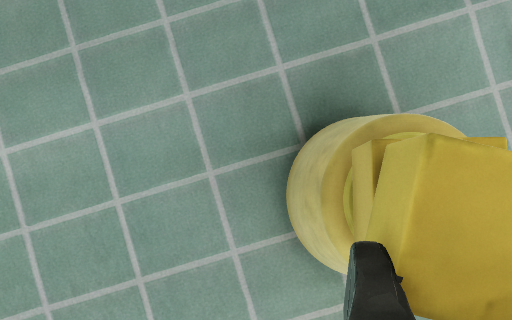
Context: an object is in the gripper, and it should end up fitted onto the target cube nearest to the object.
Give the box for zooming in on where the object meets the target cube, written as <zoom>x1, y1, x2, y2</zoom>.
<zoom>232, 40, 512, 320</zoom>
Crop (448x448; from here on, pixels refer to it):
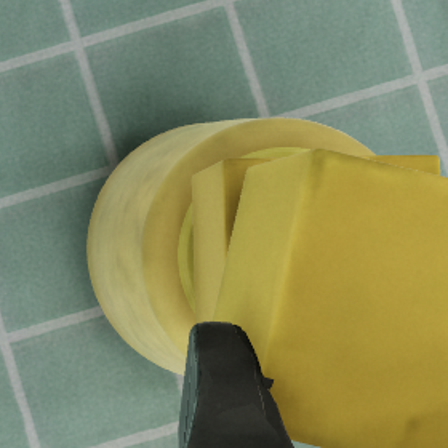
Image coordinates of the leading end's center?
(330, 296)
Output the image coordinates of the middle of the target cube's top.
(335, 262)
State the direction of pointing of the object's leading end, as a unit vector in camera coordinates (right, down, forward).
[0.01, 0.04, 1.00]
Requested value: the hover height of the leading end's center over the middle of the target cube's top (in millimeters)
1.6
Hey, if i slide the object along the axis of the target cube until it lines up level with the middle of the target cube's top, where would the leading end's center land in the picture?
(327, 295)
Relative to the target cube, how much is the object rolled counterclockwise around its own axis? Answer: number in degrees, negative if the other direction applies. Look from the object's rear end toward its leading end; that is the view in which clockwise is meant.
-14.2
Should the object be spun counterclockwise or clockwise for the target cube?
Counterclockwise
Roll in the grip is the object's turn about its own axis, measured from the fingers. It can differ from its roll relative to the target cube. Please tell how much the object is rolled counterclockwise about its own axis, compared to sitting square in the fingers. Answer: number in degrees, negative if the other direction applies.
-11.8
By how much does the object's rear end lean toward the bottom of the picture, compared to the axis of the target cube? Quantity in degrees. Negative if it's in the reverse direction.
0.9
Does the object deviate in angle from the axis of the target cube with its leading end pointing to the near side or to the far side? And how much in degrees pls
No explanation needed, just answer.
1.4° to the near side
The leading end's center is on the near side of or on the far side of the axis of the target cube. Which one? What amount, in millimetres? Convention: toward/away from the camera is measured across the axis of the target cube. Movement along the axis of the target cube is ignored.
0.6 mm to the near side
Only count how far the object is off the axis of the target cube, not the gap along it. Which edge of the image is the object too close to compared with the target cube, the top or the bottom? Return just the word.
bottom
